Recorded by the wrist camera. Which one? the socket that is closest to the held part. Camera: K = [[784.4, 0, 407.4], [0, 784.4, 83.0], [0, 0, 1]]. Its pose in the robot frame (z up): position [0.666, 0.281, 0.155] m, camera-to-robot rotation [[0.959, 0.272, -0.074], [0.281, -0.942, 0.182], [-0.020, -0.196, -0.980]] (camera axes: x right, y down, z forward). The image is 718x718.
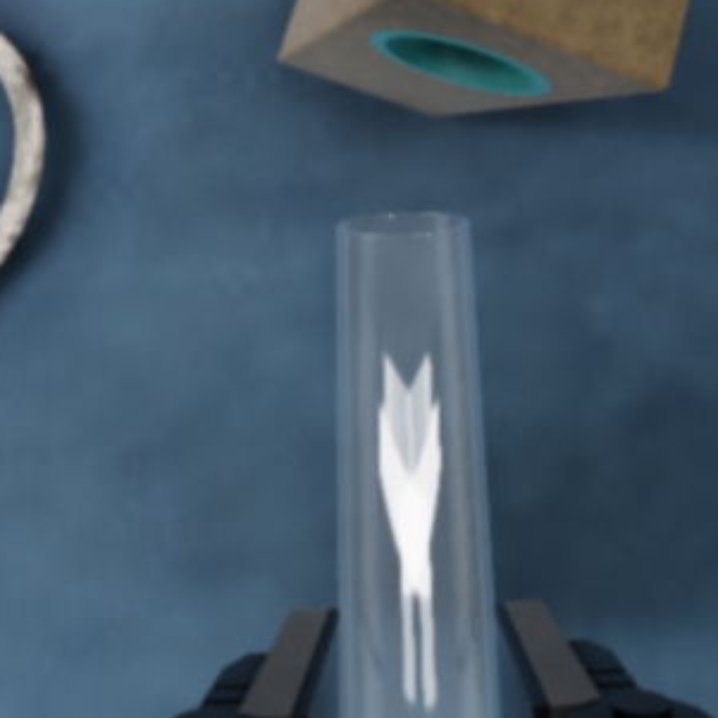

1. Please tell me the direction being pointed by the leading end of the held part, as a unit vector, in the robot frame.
[-0.32, 0.94, -0.15]
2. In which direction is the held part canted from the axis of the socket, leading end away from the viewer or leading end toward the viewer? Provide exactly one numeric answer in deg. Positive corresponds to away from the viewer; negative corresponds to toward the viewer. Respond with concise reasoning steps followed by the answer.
If it were straight, the held part would be seen about 89° from end-on
It's seen about 80° from end-on
Its rear end leans 89 - 80 = 9° toward the viewer, so its leading end points away from the viewer
Final answer: 9
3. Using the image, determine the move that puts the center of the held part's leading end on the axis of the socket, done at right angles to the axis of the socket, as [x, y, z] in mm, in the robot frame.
[1.7, 0.0, 13.3]
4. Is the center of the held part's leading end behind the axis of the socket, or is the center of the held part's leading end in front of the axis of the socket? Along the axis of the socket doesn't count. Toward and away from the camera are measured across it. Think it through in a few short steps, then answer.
Leading end at (402, 223), socket at (458, 65)
Gap along the axis ≈ 22.4 mm
Pushed straight in, it lands at (444, 81)
Its miss has a component of 19.3 px away from the viewer
Scale that way ≈ 1.44 px/mm
Offset = 19.3 / 1.44 = 13.4 mm
Final answer: behind
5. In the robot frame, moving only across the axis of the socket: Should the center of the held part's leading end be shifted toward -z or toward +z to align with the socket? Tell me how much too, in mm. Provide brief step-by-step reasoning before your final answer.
Move to the right ≈ 1.4 mm, along [1.00, 0.00, -0.03]
Move away from the viewer ≈ -13.4 mm, along [-0.03, 0.00, -1.00]
z: 1.4 × -0.03 + -13.4 × -1.0 = 13.4 mm
Final answer: +z, 13.4 mm
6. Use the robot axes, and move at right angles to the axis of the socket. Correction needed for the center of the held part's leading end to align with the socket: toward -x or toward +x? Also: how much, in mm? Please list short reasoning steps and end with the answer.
Move to the right ≈ 1.4 mm, along [1.00, 0.00, -0.03]
Move away from the viewer ≈ -13.4 mm, along [-0.03, 0.00, -1.00]
x: 1.4 × 1.0 + -13.4 × -0.03 = 1.8 mm
Final answer: +x, 1.8 mm
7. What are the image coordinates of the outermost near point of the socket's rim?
(464, 47)
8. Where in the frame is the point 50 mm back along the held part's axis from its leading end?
(416, 618)
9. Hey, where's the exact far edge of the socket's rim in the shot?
(453, 80)
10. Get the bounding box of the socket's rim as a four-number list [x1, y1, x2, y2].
[384, 36, 535, 91]
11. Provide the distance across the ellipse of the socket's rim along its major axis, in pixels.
156 px
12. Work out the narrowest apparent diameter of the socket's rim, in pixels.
35 px
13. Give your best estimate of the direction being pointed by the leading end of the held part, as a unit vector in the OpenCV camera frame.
[-0.04, -0.94, 0.34]
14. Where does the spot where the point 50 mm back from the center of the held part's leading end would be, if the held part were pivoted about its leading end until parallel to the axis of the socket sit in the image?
(299, 579)
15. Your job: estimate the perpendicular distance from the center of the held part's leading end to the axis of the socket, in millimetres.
13.4 mm
